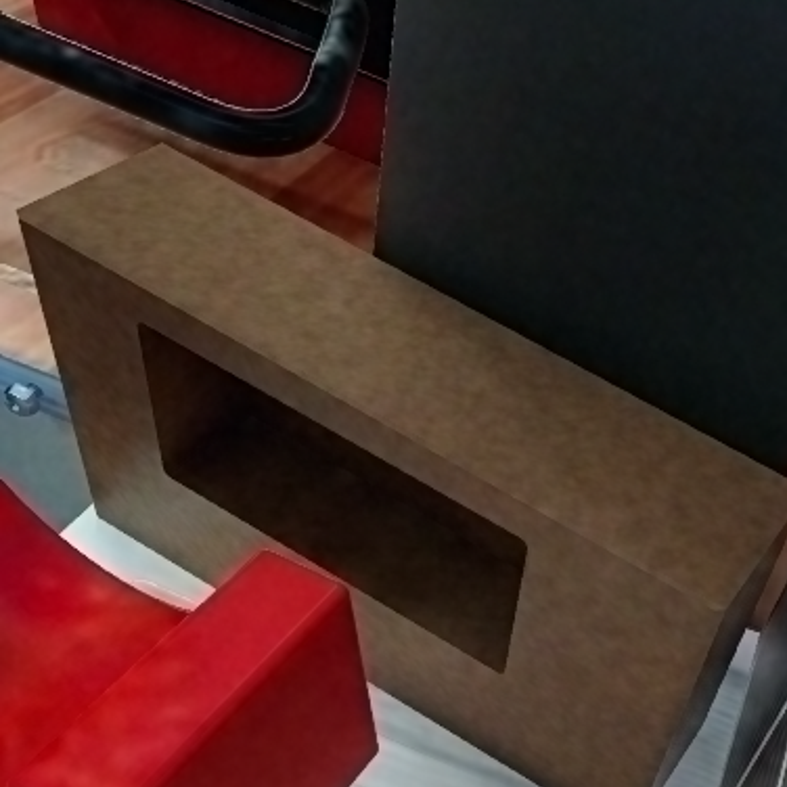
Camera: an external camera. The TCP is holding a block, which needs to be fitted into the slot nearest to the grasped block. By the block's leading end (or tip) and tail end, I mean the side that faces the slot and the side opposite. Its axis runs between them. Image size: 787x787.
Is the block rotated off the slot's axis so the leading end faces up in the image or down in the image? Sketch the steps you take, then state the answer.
Leading end at x=134, y=560
10 mm back along its center line: x=60, y=622
If it were straight, that would be at x=57, y=618
The difference has a component of 4.5 px down in the image
At about 10.43 px/mm, that's 4.5 / 10.43 = 0.4 mm
Its tail end leans asin(0.4 / 10) = 2° that way, so its leading end points up in the image
So: up
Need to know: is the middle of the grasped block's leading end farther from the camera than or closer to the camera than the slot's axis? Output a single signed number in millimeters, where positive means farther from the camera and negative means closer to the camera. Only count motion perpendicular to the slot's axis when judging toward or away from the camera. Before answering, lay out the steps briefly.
Leading end at x=134, y=560, slot at x=327, y=504
Gap along the axis ≈ 31.2 mm
Pushed straight in, it lands at x=326, y=413
Its miss has a component of 59.3 px closer to the camera
Scale that way ≈ 4.16 px/mm
Offset = 59.3 / 4.16 = 14.3 mm
So: -14.3
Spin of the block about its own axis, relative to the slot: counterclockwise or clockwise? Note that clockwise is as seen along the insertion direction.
counterclockwise
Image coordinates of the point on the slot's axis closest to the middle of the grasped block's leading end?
x=154, y=651
